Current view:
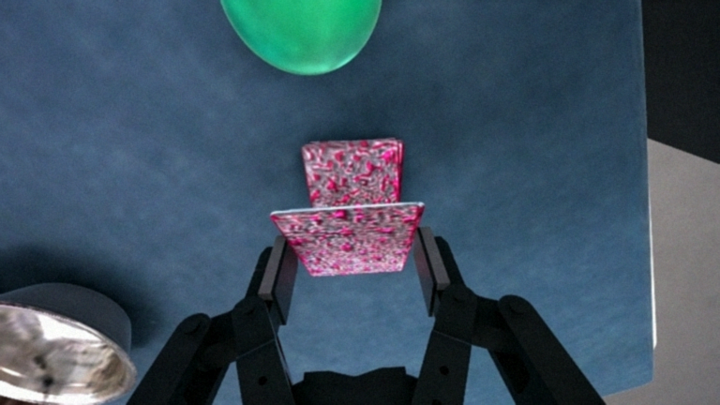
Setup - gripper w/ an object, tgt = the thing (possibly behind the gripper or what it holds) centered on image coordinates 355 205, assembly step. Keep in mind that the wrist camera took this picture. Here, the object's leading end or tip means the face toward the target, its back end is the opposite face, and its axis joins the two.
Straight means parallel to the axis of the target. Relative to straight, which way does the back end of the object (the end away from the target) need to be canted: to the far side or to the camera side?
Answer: Camera side

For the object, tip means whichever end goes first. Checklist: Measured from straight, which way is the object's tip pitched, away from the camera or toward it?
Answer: The tip is pitched 28° toward the camera.

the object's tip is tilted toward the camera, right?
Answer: yes
